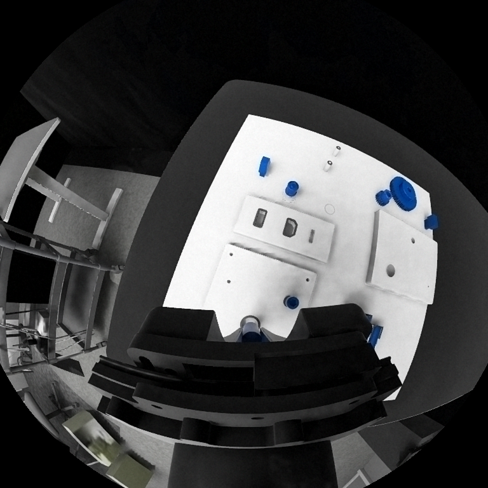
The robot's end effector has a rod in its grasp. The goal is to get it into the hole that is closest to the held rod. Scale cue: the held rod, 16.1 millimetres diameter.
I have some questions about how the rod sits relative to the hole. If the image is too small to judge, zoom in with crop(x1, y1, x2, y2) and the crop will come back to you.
crop(210, 280, 310, 380)
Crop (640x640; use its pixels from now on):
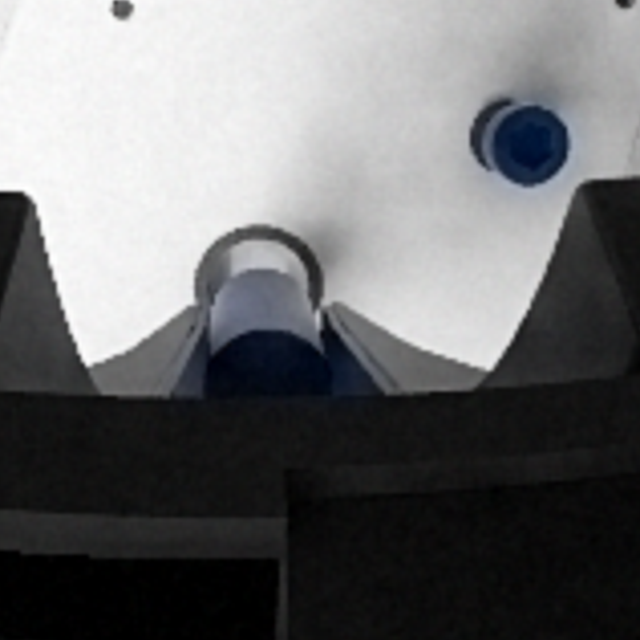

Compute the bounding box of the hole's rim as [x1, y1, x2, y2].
[207, 239, 309, 335]

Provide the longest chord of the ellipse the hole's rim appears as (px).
102 px

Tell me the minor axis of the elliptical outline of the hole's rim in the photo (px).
96 px

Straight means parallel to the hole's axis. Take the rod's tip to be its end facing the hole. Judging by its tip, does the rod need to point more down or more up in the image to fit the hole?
up

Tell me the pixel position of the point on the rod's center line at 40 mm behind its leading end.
(266, 374)

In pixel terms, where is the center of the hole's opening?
(258, 287)

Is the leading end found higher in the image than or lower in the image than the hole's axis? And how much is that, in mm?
lower, 2.4 mm

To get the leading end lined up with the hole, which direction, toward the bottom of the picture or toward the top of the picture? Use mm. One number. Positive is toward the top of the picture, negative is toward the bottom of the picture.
2.4

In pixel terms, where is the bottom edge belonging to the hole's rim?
(258, 336)

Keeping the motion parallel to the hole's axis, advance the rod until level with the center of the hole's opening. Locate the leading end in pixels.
(260, 301)

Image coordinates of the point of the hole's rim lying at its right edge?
(309, 287)

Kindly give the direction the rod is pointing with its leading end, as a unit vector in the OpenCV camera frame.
[0.02, 0.26, 0.97]

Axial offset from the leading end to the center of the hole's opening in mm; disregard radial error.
Hard to tell from nearly end-on: about 0 to 20 mm. A look from the side would help.

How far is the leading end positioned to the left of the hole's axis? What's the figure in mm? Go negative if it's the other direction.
-0.4

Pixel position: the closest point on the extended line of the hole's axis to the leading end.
(259, 301)

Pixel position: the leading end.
(261, 315)

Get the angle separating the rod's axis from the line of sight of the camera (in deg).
11 degrees

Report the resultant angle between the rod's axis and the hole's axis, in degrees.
2 degrees
